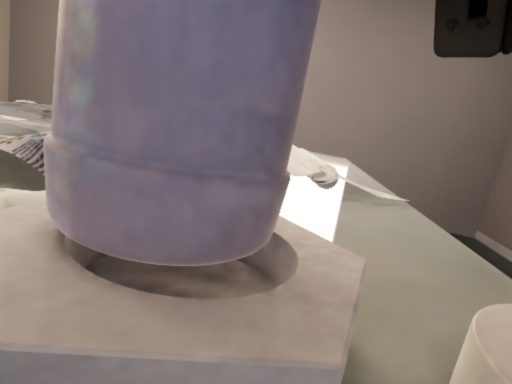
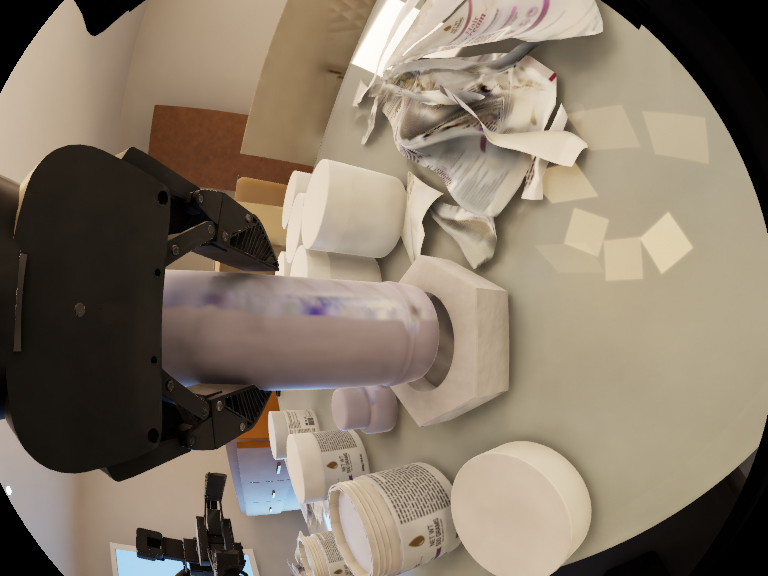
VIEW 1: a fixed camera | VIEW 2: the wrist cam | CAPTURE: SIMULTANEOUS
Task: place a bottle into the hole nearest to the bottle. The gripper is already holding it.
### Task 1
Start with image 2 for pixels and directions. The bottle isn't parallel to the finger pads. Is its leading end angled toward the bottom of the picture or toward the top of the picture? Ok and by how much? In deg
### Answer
0°
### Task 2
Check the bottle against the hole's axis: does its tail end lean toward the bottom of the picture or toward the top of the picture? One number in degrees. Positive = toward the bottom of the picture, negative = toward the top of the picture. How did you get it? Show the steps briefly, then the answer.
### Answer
Leading end at x=411, y=333
50 mm back along its center line: x=351, y=333
If it were straight, that would be at x=351, y=333
The difference has a component of 0.5 px toward the bottom of the picture
At about 1.46 px/mm, that's 0.5 / 1.46 = 0.3 mm
Its tail end leans asin(0.3 / 50) = 0° that way
Answer: 0
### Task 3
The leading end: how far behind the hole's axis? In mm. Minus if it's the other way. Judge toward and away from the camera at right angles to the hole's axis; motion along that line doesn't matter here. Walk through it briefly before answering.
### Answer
Image 2: leading end at x=411, y=333, hole at x=419, y=341
Image 1: leading end at x=168, y=223, hole at x=190, y=238
Let g be the gap along the axis, d the offset away from image 2's camera, and s the offset downward in image 2
s ≈ -6.6 mm
In image 2 it looks 5.9 mm out along the axis: 0.81 g + 0.59 d + 0.01 s = 5.9
In image 1 it looks 4.1 mm out along the axis: 0.93 g - 0.2 d - 0.32 s = 4.1
Solving: g = 3.3 mm, d = 5.5 mm
Answer: 5.5
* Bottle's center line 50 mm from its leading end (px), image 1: x=188, y=75
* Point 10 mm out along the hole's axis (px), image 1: x=194, y=210
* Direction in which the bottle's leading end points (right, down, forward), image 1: [-0.19, 0.96, 0.22]
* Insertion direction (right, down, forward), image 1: [-0.18, 0.96, 0.22]
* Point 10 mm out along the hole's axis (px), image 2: x=408, y=342
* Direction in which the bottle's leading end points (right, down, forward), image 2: [0.87, 0.07, 0.49]
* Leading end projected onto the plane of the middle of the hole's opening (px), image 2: x=415, y=333
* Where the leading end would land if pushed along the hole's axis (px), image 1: x=167, y=232
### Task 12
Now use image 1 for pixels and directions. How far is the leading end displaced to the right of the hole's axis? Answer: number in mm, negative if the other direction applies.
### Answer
-8.1
